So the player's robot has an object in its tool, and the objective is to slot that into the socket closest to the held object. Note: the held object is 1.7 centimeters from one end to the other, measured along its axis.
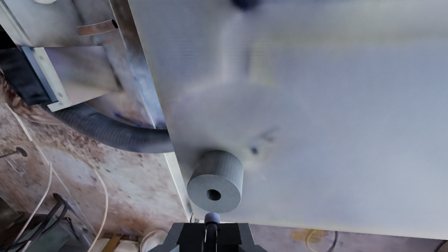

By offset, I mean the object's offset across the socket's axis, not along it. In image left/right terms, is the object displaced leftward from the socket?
No
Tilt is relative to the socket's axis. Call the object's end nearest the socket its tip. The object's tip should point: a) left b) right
b
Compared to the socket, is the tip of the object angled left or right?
Left.
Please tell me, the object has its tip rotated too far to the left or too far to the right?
Too far to the left.
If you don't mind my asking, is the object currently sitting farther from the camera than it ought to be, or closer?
closer
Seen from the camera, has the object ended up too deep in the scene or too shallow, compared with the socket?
Too shallow
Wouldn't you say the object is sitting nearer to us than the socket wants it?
Yes
